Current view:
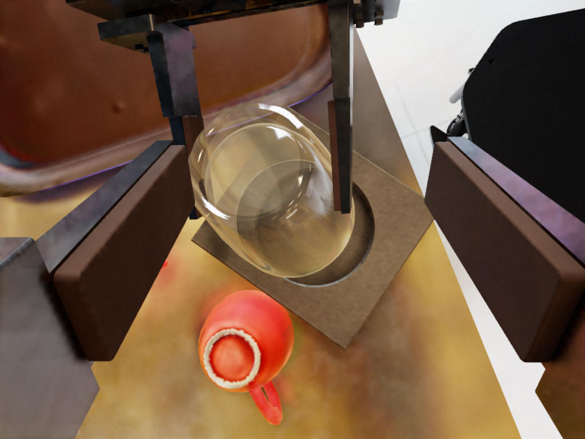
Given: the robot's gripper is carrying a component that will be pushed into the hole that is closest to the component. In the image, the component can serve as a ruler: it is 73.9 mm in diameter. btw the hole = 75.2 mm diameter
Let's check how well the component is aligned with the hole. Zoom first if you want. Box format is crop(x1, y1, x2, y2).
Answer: crop(160, 70, 460, 370)
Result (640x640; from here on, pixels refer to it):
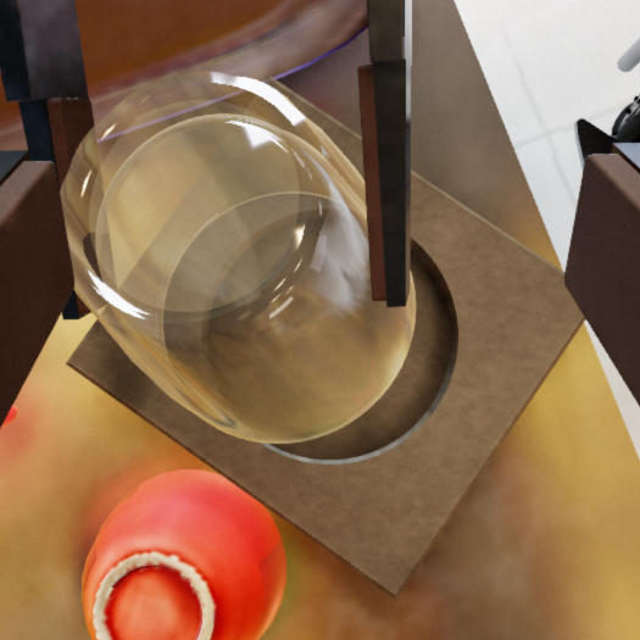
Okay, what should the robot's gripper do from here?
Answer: Tilt the component's rear end 11° right and 10° toward the bottom of the picture, pivoting on its bottom. Move the component 13.4 mm right and 6.0 mm toward the bottom of the picture. Then slide it straight in.
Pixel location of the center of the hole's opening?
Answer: (329, 334)
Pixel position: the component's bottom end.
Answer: (282, 310)
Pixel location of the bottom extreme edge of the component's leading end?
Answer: (276, 444)
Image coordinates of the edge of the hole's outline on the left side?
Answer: (201, 335)
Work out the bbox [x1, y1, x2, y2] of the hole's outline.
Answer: [202, 208, 458, 464]
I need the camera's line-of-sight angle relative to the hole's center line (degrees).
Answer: 4
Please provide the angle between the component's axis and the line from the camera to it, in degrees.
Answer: 20
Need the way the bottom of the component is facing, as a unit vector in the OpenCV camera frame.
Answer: [0.22, 0.25, 0.94]
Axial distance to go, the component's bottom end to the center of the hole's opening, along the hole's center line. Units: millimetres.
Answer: Hard to tell from nearly end-on: probably 5 to 29 mm. A side view would help.
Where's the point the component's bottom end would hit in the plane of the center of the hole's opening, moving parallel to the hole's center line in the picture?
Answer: (283, 314)
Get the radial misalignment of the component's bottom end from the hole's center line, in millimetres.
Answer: 14.7
